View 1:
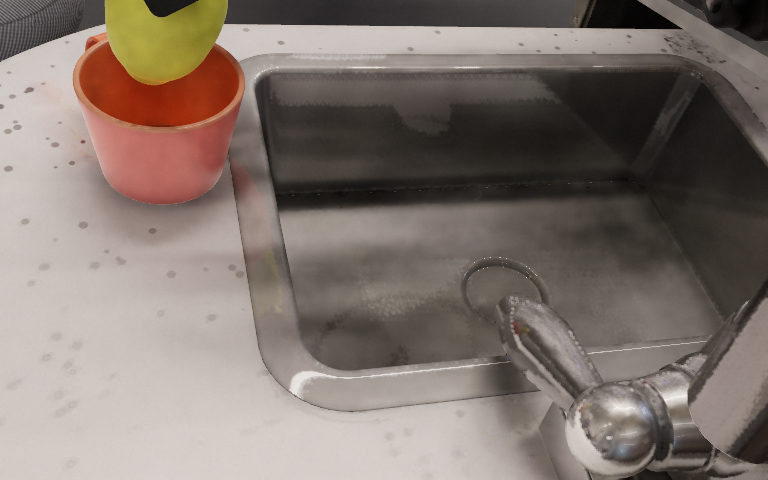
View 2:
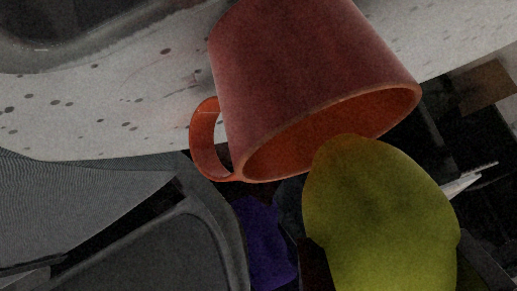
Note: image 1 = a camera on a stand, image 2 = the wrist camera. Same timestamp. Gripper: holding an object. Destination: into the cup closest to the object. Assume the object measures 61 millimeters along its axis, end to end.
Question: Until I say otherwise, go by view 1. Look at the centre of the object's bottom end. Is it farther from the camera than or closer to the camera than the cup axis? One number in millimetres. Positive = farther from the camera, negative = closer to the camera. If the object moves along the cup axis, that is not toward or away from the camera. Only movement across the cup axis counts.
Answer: -0.8

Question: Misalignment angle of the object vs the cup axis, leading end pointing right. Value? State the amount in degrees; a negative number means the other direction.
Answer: -12

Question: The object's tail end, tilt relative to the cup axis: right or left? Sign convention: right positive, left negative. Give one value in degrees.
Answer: 12

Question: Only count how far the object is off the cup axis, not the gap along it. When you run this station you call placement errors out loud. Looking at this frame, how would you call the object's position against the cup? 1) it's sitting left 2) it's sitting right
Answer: 1

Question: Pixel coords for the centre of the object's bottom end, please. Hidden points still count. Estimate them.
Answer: (147, 75)

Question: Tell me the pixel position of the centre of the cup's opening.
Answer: (160, 76)

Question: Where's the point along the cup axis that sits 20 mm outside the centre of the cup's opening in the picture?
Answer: (159, 26)

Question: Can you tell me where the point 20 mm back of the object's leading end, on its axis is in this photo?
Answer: (158, 28)

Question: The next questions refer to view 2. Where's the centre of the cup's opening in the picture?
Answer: (329, 138)

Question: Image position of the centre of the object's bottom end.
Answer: (334, 143)

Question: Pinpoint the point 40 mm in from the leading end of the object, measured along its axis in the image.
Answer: (398, 264)

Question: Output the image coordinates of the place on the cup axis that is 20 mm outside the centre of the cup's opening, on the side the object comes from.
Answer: (359, 201)

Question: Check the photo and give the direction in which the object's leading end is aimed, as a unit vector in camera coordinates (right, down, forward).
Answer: [-0.36, -0.79, 0.49]

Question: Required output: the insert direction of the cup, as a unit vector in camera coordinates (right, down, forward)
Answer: [-0.38, -0.88, 0.30]

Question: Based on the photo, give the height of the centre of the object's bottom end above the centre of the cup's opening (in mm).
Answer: 0.6 mm

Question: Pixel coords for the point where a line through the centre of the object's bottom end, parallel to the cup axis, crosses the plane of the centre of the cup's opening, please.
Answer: (333, 141)

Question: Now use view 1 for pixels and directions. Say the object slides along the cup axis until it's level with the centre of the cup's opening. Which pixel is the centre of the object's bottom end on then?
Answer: (147, 77)

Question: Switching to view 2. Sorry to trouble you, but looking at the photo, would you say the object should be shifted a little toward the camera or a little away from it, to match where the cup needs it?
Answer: toward
